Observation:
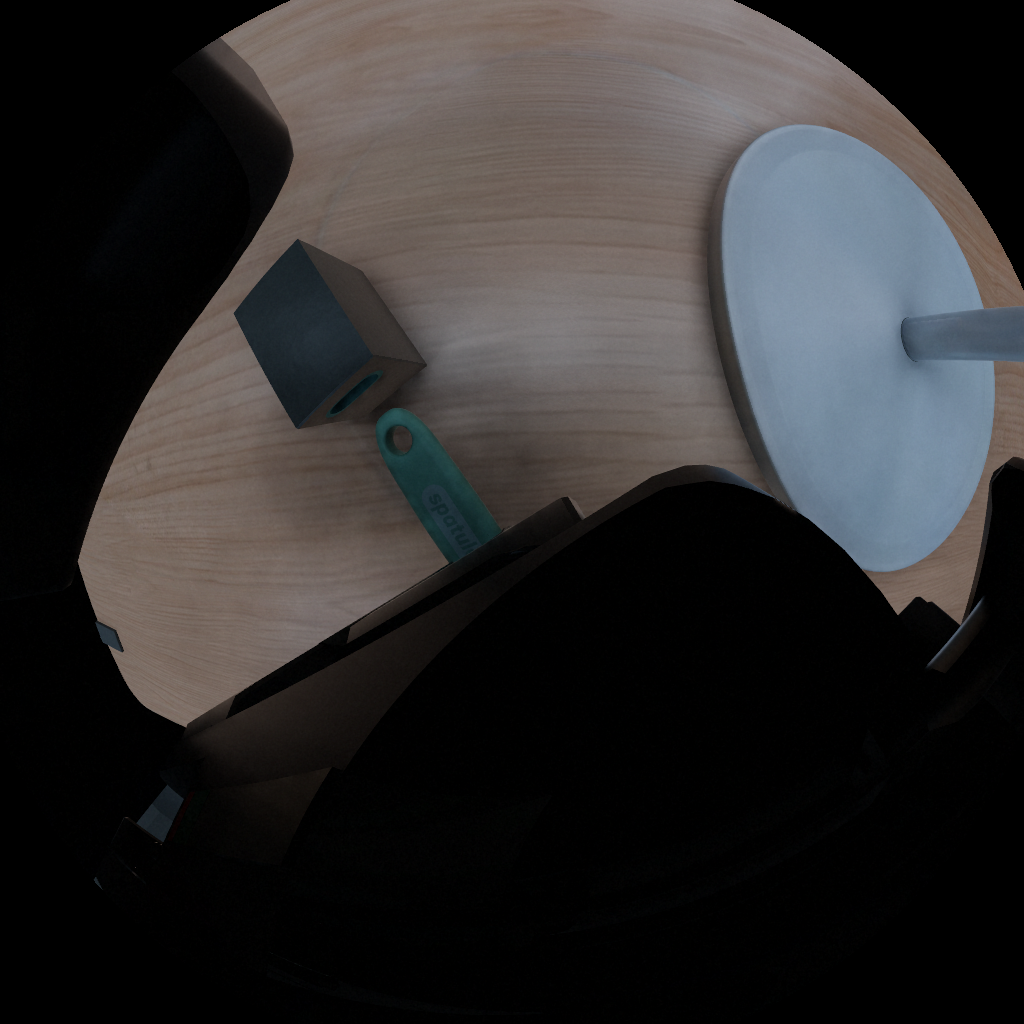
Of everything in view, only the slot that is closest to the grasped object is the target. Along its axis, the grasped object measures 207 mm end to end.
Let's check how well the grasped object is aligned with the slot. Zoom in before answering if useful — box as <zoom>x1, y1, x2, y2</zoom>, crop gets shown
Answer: <zoom>280, 290, 560, 570</zoom>
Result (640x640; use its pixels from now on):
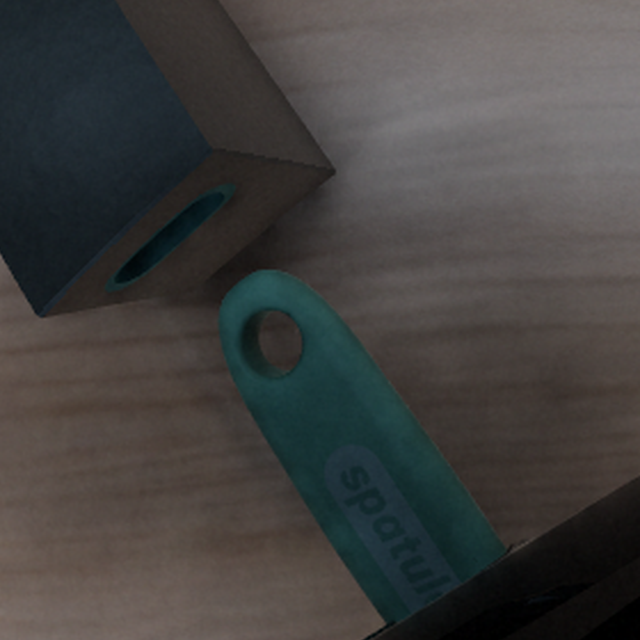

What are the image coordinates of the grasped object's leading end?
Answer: (241, 281)

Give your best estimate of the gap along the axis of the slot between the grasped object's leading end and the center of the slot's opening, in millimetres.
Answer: 10.7 mm

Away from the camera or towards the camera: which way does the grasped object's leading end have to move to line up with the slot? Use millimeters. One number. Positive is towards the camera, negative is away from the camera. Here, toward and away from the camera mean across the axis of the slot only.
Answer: -4.4

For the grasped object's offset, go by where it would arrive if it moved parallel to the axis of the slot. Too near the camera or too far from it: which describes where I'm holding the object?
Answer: Too near the camera.

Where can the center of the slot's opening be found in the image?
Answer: (168, 238)

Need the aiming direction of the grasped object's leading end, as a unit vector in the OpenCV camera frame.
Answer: [-0.54, -0.82, -0.18]

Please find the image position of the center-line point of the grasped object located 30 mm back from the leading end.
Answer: (386, 499)

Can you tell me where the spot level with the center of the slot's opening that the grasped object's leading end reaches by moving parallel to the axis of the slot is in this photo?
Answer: (193, 208)

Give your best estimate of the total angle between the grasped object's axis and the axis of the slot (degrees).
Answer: 1 degree
